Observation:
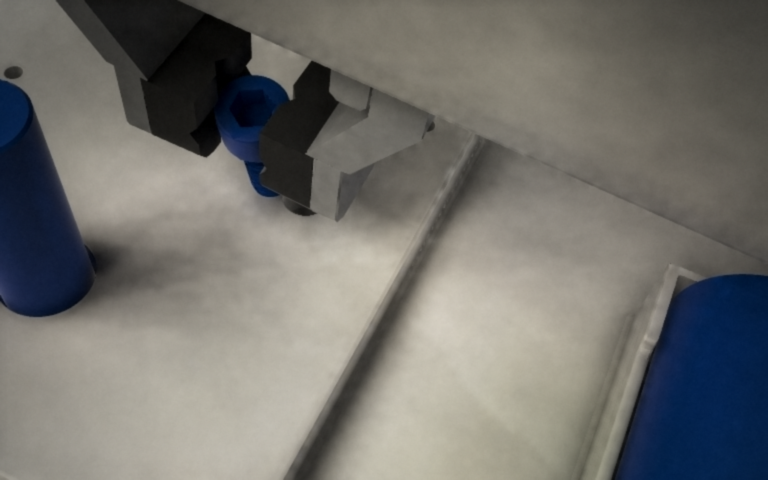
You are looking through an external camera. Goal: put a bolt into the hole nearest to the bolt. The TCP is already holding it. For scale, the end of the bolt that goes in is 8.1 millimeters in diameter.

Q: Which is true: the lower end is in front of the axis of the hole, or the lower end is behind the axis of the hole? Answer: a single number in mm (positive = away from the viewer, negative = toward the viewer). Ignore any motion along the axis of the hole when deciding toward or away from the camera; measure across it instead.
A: +3.2
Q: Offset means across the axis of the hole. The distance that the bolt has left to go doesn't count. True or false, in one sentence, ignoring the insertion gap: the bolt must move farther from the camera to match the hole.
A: False, it must not move farther from the camera.
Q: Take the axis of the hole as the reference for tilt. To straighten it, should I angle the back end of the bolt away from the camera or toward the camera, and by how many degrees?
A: Away from the camera, 15 degrees
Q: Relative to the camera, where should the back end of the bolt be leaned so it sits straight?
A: Away from the camera
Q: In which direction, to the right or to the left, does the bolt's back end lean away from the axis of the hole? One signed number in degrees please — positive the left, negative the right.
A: +5
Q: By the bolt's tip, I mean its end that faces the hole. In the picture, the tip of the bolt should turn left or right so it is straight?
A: left
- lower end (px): (271, 178)
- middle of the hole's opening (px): (305, 196)
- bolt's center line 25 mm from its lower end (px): (254, 116)
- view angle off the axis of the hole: 38°
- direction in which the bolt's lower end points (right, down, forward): [-0.01, 0.34, 0.94]
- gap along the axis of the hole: 2.0 mm
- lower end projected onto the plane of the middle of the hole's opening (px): (272, 184)
